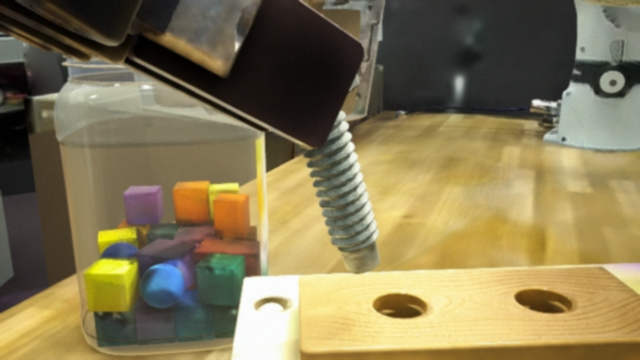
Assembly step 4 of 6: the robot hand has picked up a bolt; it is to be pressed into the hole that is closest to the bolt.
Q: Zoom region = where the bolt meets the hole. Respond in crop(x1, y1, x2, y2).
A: crop(190, 40, 510, 360)
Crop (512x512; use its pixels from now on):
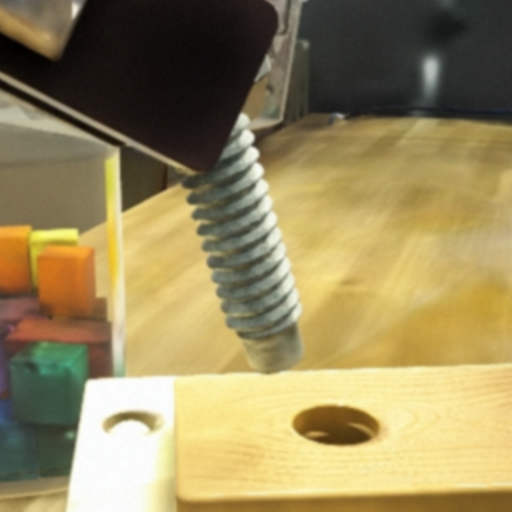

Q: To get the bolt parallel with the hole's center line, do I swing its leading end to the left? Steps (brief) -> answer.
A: Leading end at [278, 360]
30 mm back along its center line: [221, 174]
If it were straight, that would be at [279, 161]
The difference has a component of 56.5 px to the left
At about 7.22 px/mm, that's 56.5 / 7.22 = 7.8 mm
Its top leans asin(7.8 / 30) = 15° that way, so its leading end points to the right
Answer: Yes

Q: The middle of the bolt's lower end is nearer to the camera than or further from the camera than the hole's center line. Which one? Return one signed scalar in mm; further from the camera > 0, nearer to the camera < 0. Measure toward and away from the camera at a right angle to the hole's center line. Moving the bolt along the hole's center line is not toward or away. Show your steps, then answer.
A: Leading end at [278, 360], hole at [335, 423]
Gap along the axis ≈ 12.5 mm
Pushed straight in, it lands at [277, 436]
Its miss has a component of 16.0 px nearer to the camera
Scale that way ≈ 3.09 px/mm
Offset = 16.0 / 3.09 = 5.2 mm
Answer: -5.2

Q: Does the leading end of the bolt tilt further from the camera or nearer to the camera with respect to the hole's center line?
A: Further

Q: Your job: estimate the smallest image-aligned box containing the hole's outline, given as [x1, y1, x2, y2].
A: [292, 403, 379, 444]

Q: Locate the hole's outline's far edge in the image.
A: [334, 403]

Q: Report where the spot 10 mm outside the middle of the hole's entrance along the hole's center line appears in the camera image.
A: [337, 363]

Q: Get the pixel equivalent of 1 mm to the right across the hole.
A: 6.5

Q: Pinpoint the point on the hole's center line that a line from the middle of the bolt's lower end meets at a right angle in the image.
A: [337, 349]
